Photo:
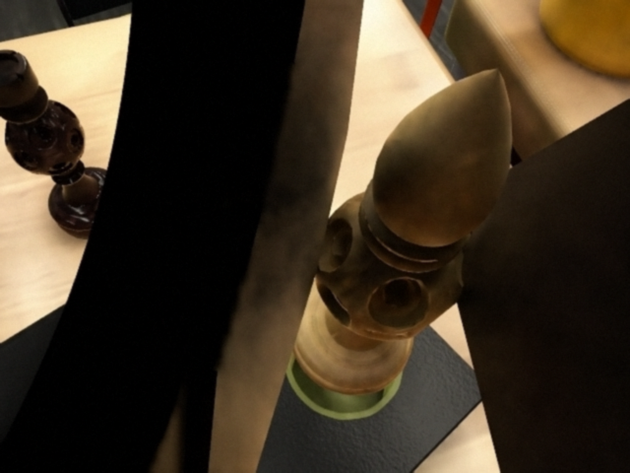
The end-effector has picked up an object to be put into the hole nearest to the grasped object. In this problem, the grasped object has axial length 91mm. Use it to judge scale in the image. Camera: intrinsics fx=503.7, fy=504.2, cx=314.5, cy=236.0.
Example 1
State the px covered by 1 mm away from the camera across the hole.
3.3
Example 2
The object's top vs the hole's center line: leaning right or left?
Right
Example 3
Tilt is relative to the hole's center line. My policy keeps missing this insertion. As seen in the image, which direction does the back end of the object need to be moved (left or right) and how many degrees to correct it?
Left, 4.4 degrees
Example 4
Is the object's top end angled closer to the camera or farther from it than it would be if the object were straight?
It's angled closer to the camera.
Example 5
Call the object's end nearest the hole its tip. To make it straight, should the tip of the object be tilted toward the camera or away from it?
The tip should be tilted 2.0° toward the camera.
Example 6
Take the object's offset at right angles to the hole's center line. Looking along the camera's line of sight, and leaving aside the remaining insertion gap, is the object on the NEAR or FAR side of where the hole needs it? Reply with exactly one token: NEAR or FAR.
NEAR
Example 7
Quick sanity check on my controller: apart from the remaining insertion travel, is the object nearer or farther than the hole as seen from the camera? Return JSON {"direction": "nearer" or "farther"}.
{"direction": "nearer"}
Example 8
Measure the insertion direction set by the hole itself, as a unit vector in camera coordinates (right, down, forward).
[-0.02, 0.48, 0.88]
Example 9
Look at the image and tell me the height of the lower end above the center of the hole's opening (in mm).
27 mm
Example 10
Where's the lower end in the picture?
(349, 333)
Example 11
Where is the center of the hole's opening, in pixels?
(343, 356)
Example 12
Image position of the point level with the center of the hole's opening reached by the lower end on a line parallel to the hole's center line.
(342, 361)
